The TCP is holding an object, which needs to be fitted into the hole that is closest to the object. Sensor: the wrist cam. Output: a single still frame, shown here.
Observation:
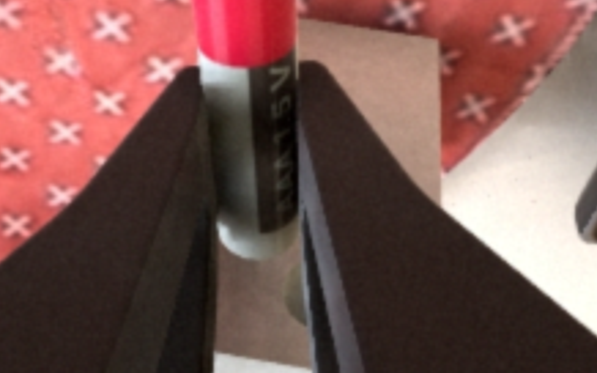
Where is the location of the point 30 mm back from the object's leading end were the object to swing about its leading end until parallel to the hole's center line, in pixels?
[286, 49]
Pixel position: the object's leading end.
[260, 229]
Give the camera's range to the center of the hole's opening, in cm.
11.6 cm
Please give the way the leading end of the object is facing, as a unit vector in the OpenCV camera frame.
[0.05, 0.78, 0.63]
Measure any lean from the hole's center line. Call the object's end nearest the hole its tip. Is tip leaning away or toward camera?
toward
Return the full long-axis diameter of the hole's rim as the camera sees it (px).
85 px
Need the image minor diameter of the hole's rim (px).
72 px
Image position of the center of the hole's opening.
[324, 293]
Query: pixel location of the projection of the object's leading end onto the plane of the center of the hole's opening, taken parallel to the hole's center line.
[252, 282]
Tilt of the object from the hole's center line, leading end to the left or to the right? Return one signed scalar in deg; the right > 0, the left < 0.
8.4
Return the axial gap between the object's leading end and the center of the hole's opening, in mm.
12.1 mm
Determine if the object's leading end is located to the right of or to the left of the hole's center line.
Left
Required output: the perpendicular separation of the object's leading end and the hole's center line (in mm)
9.7 mm
